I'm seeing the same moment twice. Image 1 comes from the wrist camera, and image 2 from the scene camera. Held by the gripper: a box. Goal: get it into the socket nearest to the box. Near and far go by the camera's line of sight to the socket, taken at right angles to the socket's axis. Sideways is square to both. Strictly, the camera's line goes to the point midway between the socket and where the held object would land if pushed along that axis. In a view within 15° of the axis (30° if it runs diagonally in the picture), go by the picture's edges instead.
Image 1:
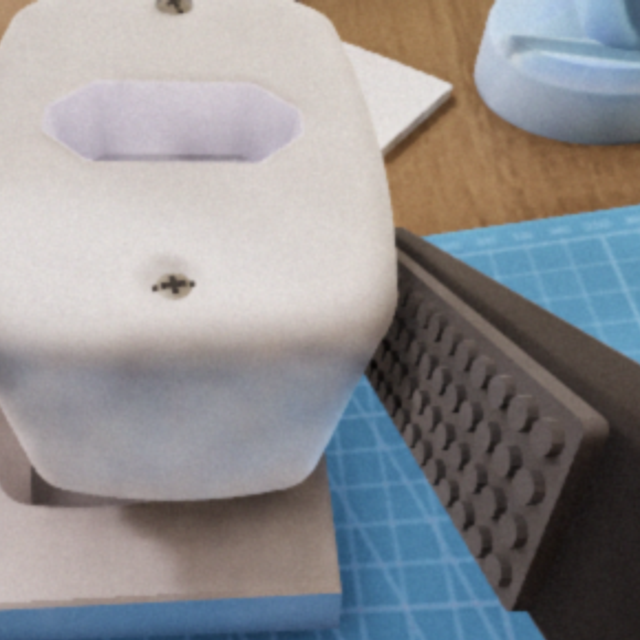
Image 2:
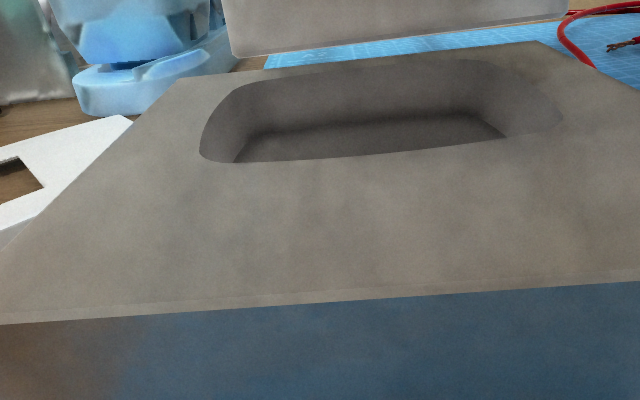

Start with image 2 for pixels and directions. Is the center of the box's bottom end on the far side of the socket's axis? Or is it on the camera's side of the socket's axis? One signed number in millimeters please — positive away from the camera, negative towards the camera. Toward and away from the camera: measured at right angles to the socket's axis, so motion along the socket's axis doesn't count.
15.2
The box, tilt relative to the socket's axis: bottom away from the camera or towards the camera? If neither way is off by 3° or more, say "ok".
Towards
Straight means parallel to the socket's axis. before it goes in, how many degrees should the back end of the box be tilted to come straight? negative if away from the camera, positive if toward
+12°
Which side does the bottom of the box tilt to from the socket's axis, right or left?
Right
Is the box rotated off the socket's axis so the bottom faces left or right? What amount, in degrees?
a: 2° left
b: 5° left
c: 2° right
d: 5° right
c
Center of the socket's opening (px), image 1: (126,346)
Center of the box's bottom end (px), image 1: (175,331)
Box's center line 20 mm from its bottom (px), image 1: (175,261)
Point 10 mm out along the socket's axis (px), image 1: (113,319)
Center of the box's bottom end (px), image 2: (384,40)
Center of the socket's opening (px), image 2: (366,100)
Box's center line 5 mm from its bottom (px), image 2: (383,20)
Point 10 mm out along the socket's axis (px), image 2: (364,60)
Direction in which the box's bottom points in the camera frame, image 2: [0.12, 0.94, 0.33]
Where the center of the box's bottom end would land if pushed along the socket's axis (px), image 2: (385,80)
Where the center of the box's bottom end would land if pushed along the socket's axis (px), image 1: (186,361)
